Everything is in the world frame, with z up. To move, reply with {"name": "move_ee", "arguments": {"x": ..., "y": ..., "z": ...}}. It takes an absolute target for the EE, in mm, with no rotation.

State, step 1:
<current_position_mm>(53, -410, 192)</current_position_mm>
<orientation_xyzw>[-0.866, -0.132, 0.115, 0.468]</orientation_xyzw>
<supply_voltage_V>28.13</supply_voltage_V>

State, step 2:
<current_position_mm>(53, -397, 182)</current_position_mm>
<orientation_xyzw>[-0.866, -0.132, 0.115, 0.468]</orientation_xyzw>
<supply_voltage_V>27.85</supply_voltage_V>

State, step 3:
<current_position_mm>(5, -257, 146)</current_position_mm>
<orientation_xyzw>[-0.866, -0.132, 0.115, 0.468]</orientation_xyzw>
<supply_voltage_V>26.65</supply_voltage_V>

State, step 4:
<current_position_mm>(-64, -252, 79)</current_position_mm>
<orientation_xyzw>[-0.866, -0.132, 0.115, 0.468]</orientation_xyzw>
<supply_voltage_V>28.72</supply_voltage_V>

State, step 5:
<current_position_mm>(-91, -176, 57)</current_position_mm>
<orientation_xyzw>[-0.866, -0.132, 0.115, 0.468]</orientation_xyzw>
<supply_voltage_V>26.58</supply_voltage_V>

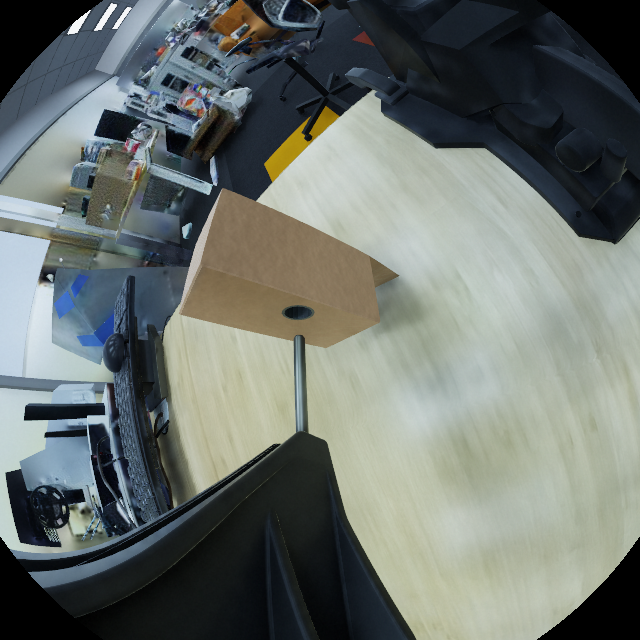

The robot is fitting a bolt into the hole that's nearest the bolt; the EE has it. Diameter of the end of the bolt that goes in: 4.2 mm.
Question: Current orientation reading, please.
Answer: [-0.866, -0.132, 0.115, 0.468]
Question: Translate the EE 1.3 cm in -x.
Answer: {"name": "move_ee", "arguments": {"x": -104, "y": -176, "z": 57}}
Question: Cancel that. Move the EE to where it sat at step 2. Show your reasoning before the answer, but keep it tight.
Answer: Now at (-91, -176, 57)
Move by (144, -221, 125)
x: -91 + 144 = 53
y: -176 - 221 = -397
z: 57 + 125 = 182
Final answer: {"name": "move_ee", "arguments": {"x": 53, "y": -397, "z": 182}}
